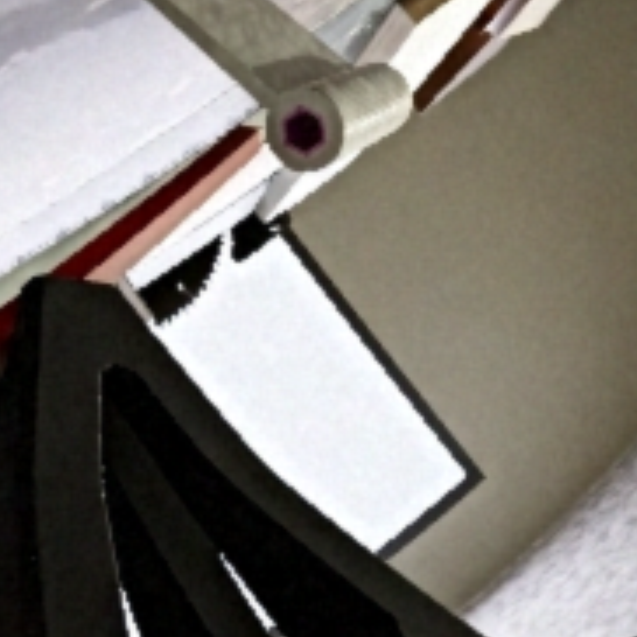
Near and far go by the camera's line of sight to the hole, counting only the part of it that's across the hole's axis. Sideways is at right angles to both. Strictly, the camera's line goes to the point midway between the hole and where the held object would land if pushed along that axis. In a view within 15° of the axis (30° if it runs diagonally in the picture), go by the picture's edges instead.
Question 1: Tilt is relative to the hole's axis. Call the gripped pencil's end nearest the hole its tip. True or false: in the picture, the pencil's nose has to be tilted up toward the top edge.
False
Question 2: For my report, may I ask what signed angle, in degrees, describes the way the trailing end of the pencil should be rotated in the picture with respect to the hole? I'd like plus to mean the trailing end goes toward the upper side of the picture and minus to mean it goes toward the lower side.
+10°
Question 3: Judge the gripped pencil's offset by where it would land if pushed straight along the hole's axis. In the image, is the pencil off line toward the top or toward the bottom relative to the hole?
Toward the top
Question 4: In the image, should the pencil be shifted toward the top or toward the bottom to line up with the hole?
Toward the bottom
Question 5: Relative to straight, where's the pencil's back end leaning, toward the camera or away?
It's leaning toward the camera.
